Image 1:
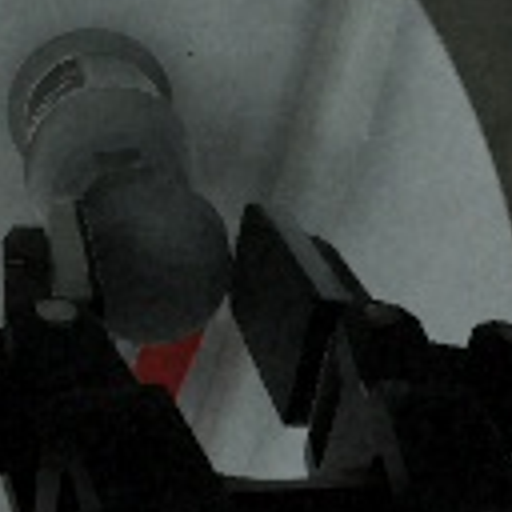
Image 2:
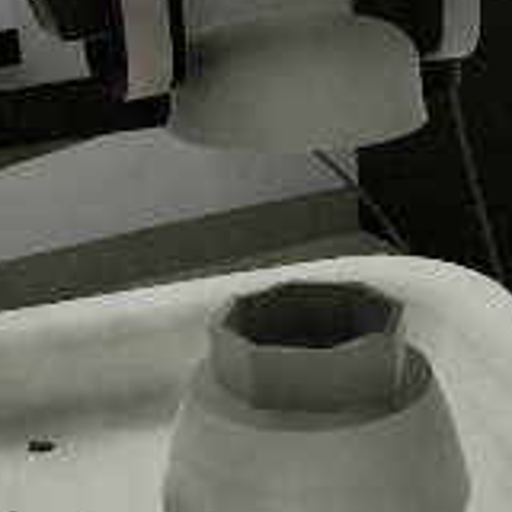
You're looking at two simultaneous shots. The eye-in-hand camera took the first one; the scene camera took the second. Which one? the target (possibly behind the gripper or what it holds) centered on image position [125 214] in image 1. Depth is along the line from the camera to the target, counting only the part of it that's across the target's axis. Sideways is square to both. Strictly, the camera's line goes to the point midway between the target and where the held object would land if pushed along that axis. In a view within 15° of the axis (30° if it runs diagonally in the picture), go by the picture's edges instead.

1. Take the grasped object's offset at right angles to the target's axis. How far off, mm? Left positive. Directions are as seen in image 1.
-1.7 mm
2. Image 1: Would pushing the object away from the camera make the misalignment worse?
No
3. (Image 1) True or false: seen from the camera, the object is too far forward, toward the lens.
True
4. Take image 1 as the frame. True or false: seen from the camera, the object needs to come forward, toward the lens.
False
